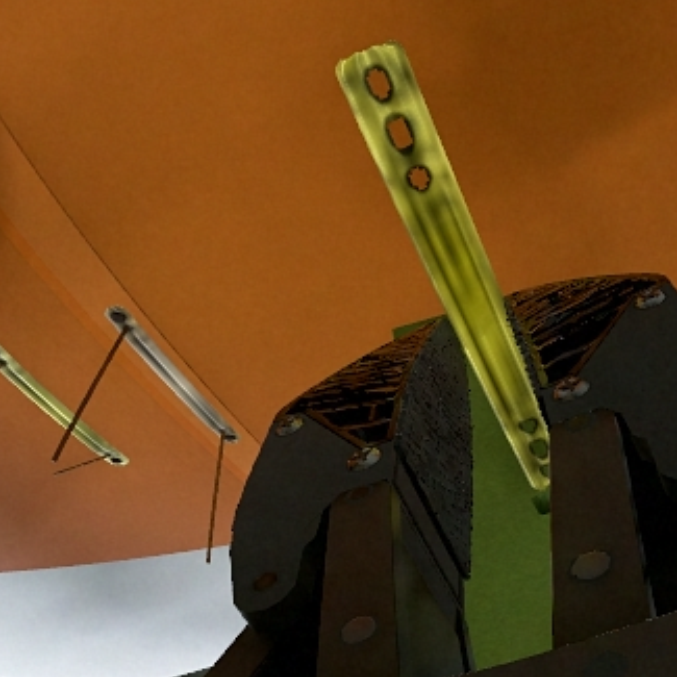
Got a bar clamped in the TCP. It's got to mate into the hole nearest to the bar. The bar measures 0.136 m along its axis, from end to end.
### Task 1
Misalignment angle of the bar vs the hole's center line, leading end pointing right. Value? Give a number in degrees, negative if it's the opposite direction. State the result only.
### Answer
6

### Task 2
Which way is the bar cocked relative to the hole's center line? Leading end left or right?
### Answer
Right

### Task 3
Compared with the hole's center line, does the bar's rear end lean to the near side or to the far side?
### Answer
Far side

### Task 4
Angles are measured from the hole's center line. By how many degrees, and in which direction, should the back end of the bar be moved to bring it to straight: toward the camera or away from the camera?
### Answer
15°, toward the camera

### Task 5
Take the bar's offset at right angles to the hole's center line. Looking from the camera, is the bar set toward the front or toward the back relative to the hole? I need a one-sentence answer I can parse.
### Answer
It is set toward the back.

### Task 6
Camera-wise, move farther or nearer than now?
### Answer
Nearer
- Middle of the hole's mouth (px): (562, 498)
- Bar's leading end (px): (555, 483)
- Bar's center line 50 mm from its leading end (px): (504, 373)
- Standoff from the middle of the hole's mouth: 0.74 cm
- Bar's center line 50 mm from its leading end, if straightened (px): (536, 410)
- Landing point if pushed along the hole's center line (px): (557, 492)
